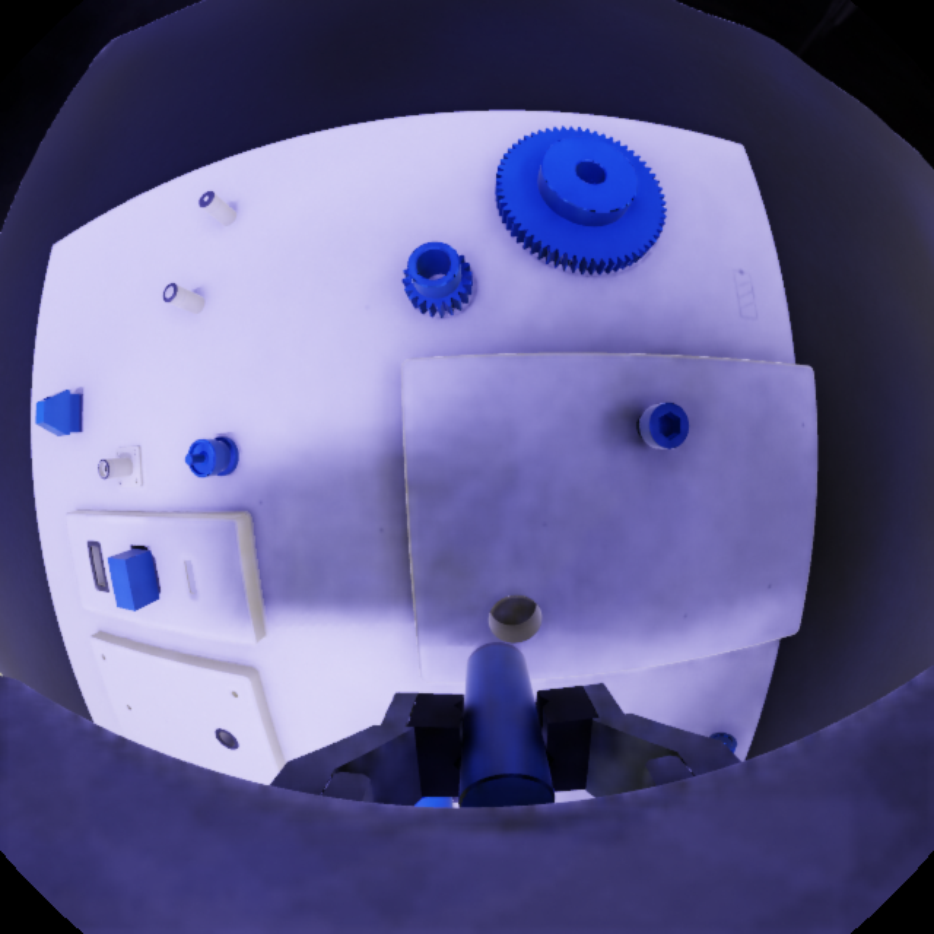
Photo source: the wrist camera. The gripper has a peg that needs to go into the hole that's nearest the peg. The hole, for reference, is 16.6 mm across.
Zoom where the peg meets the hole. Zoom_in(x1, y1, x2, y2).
zoom_in(370, 530, 700, 860)
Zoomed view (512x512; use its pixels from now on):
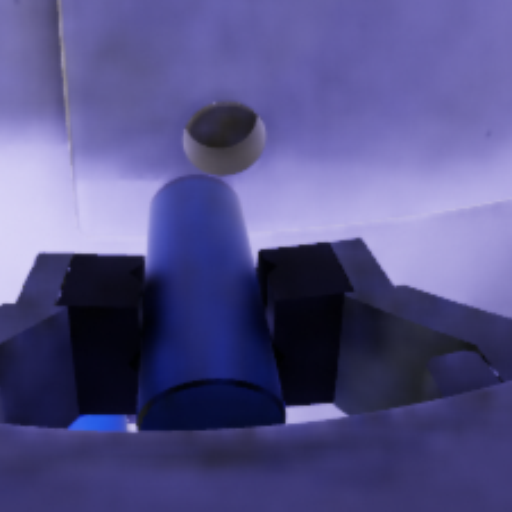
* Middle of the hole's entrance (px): [224, 139]
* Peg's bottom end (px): [195, 213]
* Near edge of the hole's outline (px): [220, 102]
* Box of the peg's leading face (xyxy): [148, 173, 242, 250]
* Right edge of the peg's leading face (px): [242, 207]
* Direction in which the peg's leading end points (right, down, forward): [0.03, -0.05, 1.00]
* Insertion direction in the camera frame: [0.04, -0.06, 1.00]
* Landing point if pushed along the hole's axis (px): [192, 157]
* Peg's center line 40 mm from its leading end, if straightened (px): [203, 373]

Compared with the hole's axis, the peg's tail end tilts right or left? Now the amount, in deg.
Right, 0.3 deg

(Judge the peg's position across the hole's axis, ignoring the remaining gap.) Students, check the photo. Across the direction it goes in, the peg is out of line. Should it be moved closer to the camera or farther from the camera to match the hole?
Closer
